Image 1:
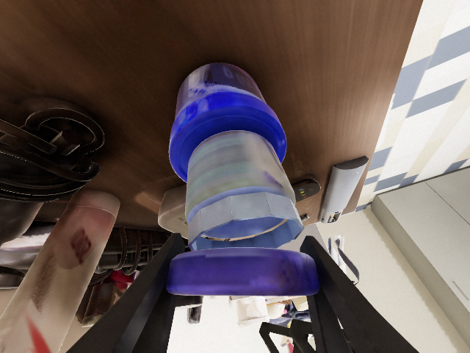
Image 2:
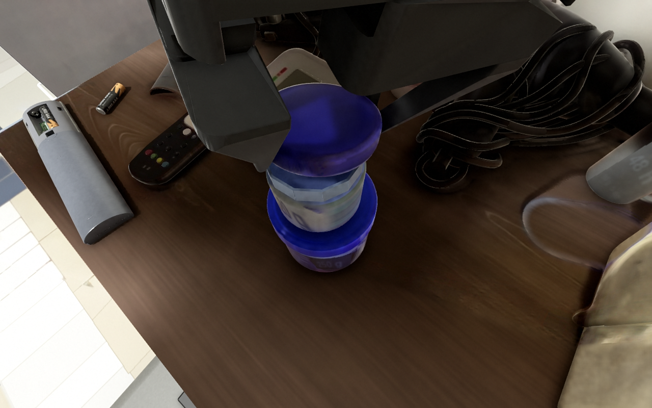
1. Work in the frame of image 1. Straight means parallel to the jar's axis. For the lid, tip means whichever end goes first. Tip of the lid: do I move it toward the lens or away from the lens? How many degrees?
Away from the lens, 6°
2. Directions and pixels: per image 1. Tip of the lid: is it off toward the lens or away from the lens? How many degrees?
Toward the lens, 6°
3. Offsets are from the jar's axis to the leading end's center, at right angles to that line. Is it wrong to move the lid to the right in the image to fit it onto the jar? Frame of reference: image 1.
No
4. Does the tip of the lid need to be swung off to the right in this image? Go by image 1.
No.
